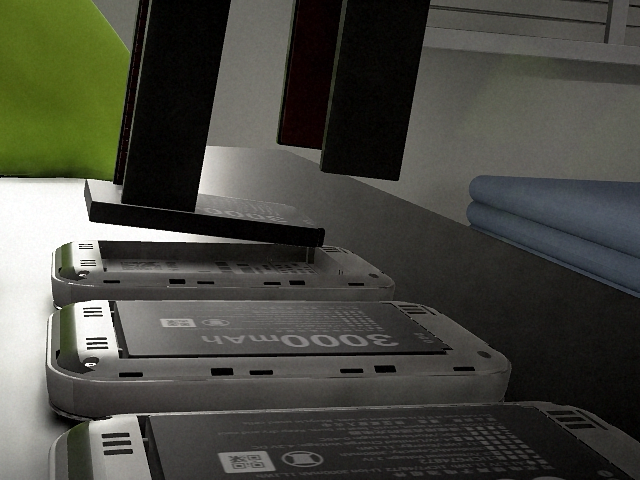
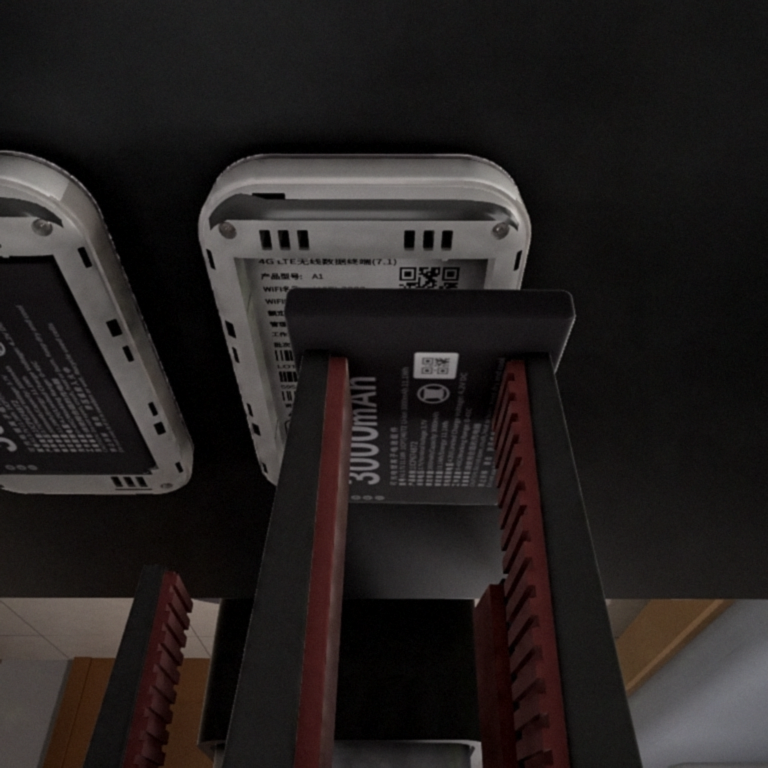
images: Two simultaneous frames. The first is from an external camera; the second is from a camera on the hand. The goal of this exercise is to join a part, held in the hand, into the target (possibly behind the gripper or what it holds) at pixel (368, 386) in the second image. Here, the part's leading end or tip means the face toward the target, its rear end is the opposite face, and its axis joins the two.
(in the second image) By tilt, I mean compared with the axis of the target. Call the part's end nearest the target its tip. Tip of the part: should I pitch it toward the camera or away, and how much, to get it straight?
Away, 5.4°
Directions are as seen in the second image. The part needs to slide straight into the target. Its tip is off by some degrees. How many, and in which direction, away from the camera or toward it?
5.4 degrees, toward the camera.
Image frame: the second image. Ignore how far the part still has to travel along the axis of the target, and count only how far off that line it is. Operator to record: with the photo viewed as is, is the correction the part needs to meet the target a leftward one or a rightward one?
Leftward
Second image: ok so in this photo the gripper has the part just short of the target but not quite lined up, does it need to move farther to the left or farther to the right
farther to the left
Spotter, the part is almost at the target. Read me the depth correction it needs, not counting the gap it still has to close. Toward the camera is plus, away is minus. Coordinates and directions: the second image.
-5.4 mm
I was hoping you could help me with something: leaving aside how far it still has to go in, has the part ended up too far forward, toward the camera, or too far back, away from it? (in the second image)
forward
